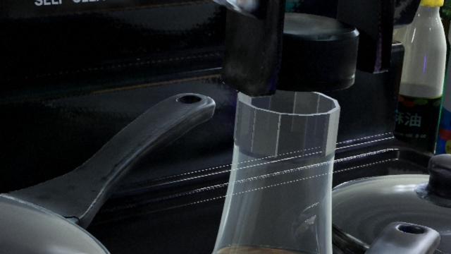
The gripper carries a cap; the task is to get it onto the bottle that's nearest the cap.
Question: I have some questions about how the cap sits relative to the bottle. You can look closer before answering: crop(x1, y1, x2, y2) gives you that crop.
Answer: crop(220, 0, 400, 180)
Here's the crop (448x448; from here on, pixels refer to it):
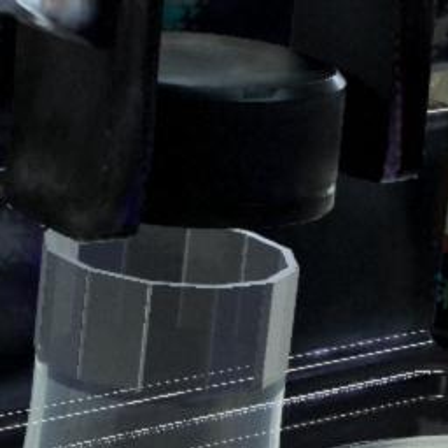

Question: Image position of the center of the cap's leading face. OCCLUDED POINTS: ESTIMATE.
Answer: (183,200)

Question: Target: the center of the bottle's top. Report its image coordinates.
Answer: (171,250)

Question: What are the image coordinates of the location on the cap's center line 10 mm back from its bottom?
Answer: (189,127)

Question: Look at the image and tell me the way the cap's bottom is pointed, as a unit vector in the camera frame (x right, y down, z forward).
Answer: [-0.07, 0.95, 0.29]

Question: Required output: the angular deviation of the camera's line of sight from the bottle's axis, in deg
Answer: 75

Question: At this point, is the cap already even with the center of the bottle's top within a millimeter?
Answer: no

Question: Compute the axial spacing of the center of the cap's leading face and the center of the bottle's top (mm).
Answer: 5.9

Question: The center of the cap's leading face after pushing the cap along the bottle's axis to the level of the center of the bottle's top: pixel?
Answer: (178,242)

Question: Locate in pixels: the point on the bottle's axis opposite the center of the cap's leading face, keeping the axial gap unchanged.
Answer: (175,207)

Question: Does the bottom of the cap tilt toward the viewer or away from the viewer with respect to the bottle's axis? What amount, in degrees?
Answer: 0°

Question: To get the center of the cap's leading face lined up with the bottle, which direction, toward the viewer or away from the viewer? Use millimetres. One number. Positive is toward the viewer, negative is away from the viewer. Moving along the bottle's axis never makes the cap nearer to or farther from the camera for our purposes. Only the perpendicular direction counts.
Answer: 4.4

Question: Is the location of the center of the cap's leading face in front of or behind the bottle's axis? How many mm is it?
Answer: 4.4 mm behind
